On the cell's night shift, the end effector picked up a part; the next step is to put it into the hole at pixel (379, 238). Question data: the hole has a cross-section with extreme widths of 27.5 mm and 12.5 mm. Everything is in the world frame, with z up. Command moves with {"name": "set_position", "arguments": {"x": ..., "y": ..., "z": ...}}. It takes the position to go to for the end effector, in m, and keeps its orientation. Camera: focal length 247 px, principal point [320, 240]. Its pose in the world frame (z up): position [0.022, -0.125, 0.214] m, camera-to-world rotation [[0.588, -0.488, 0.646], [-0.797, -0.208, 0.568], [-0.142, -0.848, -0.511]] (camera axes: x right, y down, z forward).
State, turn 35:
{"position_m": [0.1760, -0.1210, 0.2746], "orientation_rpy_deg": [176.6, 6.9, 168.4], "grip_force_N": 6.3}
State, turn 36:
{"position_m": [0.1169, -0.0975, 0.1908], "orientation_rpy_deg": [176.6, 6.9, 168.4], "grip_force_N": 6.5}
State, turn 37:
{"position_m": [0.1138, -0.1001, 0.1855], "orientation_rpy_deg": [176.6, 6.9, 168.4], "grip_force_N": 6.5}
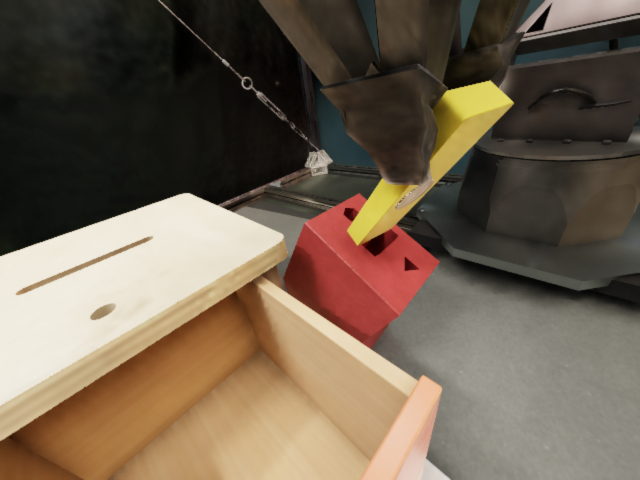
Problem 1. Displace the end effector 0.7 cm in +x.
{"name": "set_position", "arguments": {"x": 0.1208, "y": -0.1001, "z": 0.1855}}
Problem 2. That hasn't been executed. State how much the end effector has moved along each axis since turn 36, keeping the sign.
[-0.0031, -0.0026, -0.0053]
